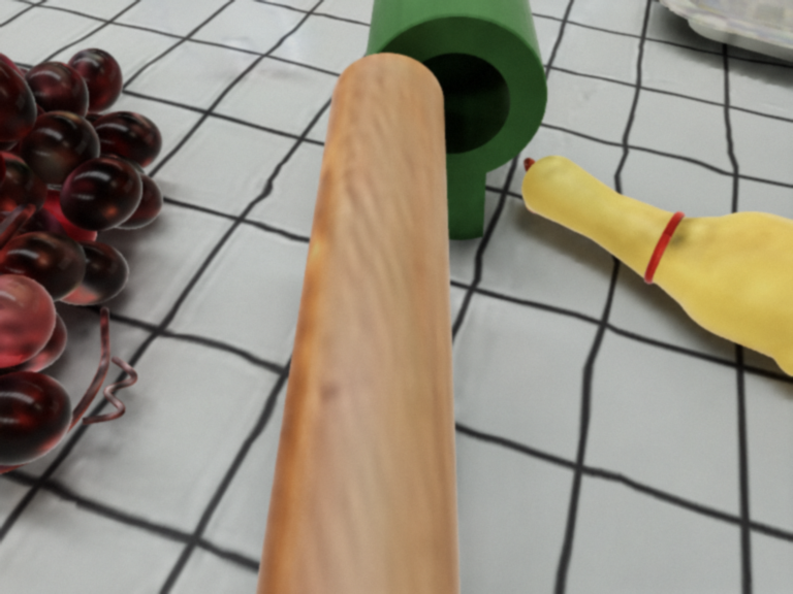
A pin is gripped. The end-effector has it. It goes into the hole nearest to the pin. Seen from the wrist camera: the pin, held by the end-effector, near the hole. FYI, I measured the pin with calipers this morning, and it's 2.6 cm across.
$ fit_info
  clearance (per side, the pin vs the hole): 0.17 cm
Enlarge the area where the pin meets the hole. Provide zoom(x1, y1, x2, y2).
zoom(170, 0, 640, 470)
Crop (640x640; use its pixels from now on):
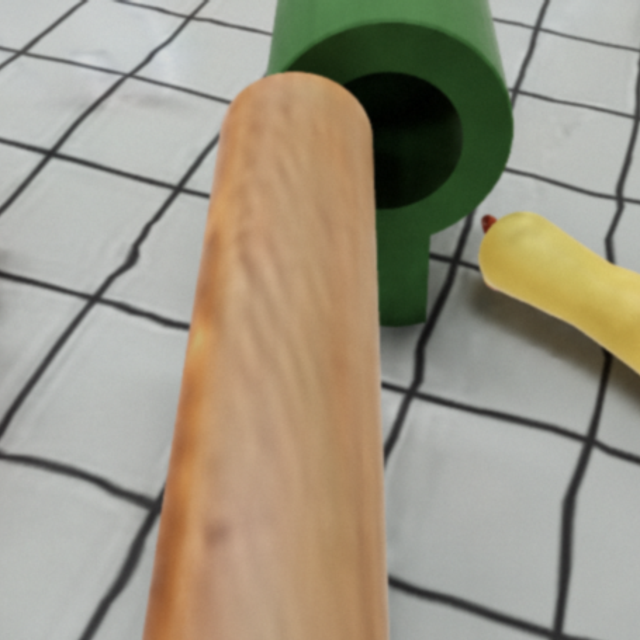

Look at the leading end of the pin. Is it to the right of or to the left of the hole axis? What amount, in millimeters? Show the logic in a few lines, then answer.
Leading end at (296, 138), hole at (384, 145)
Gap along the axis ≈ 14.0 mm
Pushed straight in, it lands at (300, 97)
Its miss has a component of 85.7 px left
Scale that way ≈ 5.37 px/mm
Offset = 85.7 / 5.37 = 16.0 mm
Answer: Left, 16.0 mm

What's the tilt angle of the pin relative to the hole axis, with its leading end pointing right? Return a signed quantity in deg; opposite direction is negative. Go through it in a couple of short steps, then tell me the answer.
Leading end at (296, 138)
50 mm back along its center line: (283, 351)
If it were straight, that would be at (277, 343)
The difference has a component of 5.6 px right
At about 7.43 px/mm, that's 5.6 / 7.43 = 0.8 mm
Its tail end leans asin(0.8 / 50) = 1° that way, so its leading end points left
Answer: -1

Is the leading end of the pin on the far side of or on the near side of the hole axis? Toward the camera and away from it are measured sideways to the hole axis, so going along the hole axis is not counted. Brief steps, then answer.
Leading end at (296, 138), hole at (384, 145)
Gap along the axis ≈ 14.0 mm
Pushed straight in, it lands at (300, 97)
Its miss has a component of 46.9 px to the near side
Scale that way ≈ 4.85 px/mm
Offset = 46.9 / 4.85 = 9.7 mm
Answer: Near side

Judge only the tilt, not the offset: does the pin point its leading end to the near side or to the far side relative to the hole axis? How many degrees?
Near side, 2 degrees

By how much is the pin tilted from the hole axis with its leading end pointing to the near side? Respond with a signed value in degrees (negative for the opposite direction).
2

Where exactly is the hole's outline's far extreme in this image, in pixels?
(380, 209)

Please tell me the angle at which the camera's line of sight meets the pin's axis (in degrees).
33 degrees

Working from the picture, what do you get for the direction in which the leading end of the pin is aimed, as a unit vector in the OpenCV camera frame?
[0.03, -0.77, 0.64]

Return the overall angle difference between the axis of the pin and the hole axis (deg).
2 degrees
